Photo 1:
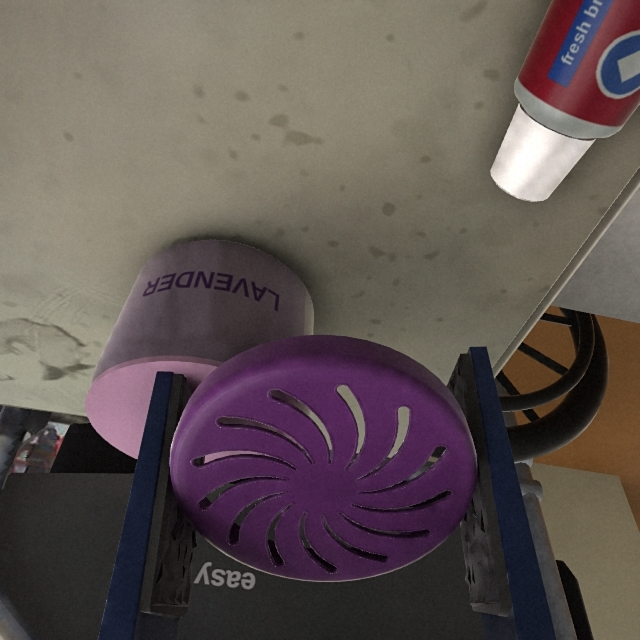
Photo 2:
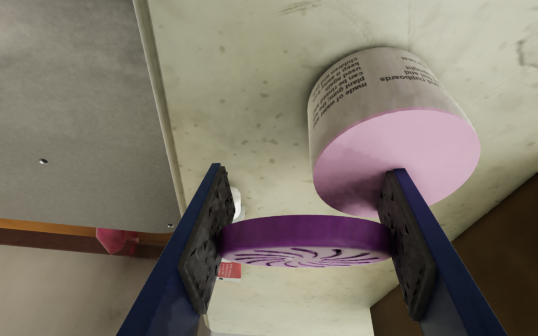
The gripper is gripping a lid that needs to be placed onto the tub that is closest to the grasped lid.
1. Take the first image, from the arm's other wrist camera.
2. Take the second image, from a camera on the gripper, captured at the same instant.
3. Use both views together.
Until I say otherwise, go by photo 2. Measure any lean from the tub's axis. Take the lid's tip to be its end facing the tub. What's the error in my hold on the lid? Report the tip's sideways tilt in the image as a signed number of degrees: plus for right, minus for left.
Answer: 4°
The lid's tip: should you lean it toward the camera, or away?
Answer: away
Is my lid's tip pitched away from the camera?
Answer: No.
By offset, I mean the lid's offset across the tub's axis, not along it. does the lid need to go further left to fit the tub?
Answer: no
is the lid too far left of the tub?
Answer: yes
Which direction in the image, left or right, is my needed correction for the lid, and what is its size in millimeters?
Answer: Right, 36 mm
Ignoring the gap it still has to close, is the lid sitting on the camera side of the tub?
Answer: No
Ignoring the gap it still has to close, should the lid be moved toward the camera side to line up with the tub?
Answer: Yes
